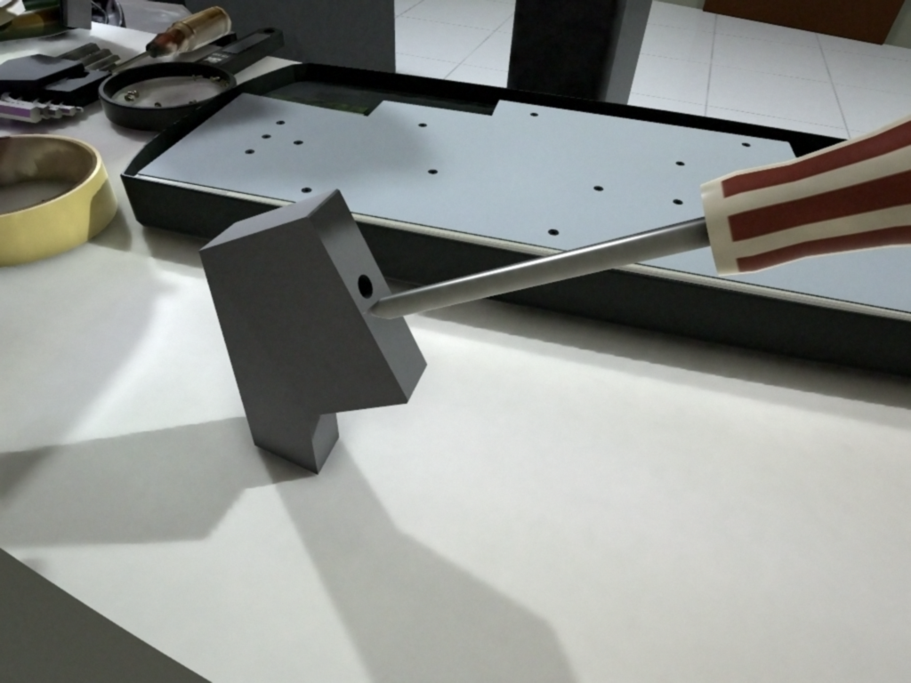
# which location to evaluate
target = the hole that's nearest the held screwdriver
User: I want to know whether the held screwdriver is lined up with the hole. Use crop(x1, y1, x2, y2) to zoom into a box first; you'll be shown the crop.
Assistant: crop(320, 220, 500, 400)
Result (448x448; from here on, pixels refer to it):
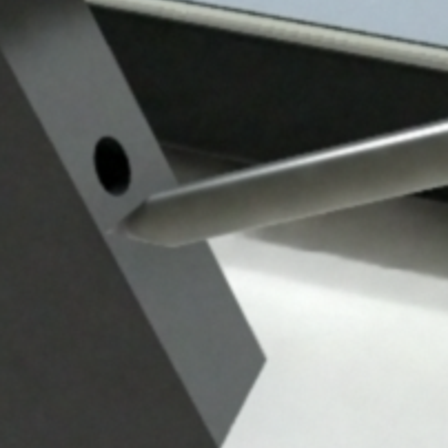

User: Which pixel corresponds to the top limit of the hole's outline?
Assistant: (105, 135)

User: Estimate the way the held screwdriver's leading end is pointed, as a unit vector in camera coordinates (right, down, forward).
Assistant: [-0.87, 0.17, 0.46]

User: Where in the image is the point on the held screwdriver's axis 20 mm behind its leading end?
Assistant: (282, 191)

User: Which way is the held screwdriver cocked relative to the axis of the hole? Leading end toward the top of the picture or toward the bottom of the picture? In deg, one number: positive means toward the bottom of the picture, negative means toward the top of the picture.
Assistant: 1

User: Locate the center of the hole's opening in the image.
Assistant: (112, 166)

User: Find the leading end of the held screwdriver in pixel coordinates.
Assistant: (106, 232)

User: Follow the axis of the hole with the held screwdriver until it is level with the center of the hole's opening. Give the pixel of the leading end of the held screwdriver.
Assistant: (89, 236)

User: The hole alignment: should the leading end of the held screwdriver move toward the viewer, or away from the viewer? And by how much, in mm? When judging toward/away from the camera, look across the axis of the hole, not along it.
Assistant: 6.9 mm away

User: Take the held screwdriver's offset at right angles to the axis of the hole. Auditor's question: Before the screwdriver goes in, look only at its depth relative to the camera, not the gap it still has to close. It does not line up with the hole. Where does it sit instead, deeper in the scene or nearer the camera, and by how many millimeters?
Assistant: Nearer the camera, 6.9 mm

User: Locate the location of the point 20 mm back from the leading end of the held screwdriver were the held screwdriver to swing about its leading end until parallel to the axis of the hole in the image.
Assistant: (285, 194)

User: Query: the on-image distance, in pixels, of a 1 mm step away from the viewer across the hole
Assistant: 5.4

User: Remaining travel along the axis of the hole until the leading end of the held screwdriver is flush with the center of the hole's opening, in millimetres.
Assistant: 2.0 mm
